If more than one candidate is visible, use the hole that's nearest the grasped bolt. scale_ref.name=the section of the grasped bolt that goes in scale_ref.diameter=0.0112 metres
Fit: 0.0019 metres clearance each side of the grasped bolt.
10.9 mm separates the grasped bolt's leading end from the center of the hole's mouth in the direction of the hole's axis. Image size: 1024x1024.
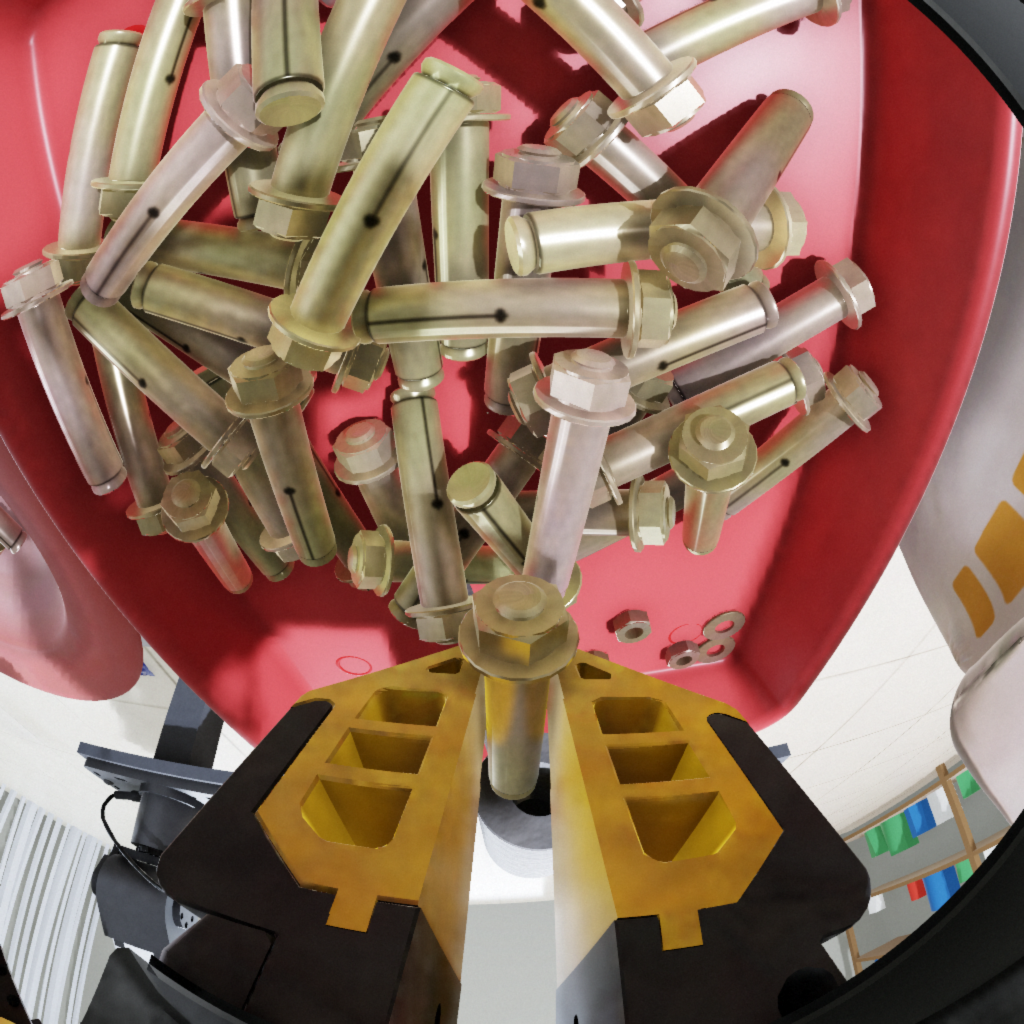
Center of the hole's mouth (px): [539, 788]
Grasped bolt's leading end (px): [513, 780]
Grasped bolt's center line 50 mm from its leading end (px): [518, 641]
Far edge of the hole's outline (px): [541, 762]
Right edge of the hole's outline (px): [569, 790]
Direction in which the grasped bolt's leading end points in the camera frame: [-0.01, 0.84, 0.55]
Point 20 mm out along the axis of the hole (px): [544, 761]
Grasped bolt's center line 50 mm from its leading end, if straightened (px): [514, 675]
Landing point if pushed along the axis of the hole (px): [513, 794]

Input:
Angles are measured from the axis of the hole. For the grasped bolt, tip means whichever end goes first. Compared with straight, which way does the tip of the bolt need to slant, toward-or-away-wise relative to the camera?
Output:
Away from the camera

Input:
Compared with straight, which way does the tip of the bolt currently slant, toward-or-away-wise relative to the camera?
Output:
Toward the camera

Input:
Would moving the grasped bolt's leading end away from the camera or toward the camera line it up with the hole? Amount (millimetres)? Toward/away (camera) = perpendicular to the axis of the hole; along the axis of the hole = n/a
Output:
Away, 2.0 mm
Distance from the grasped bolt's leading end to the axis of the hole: 6.9 mm
